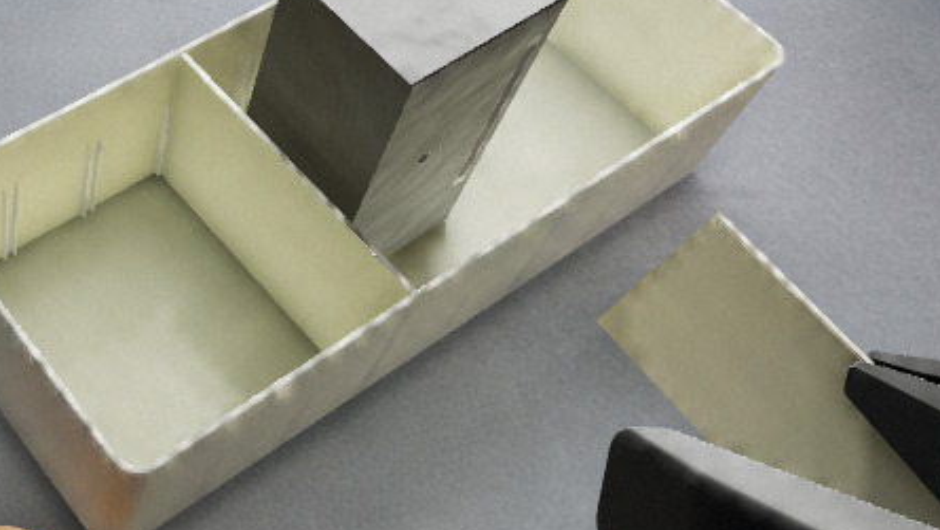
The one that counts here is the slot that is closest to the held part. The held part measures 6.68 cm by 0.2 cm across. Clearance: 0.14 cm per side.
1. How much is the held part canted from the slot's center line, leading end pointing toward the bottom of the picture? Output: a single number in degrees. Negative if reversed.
-3

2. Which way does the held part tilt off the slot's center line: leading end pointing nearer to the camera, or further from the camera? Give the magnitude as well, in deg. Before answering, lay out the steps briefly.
If it were straight, the held part would be seen about 83° from end-on
It's seen about 87° from end-on
Its tail end leans 87 - 83 = 4° further from the camera, so its leading end points nearer to the camera
Answer: nearer, 4°

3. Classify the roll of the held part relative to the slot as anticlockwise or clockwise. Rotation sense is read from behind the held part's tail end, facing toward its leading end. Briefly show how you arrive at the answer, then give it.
Across its leading end, its midline runs from [597, 318] to [718, 213]
Matched to the slot, that would run from [602, 314] to [711, 217]
So it's rolled about 5° clockwise
Answer: clockwise
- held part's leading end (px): [653, 269]
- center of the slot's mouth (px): [494, 115]
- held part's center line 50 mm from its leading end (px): [776, 396]
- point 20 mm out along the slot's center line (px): [538, 156]
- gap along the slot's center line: 68.4 mm
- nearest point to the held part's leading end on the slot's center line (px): [654, 263]
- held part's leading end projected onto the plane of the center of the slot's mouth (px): [495, 123]
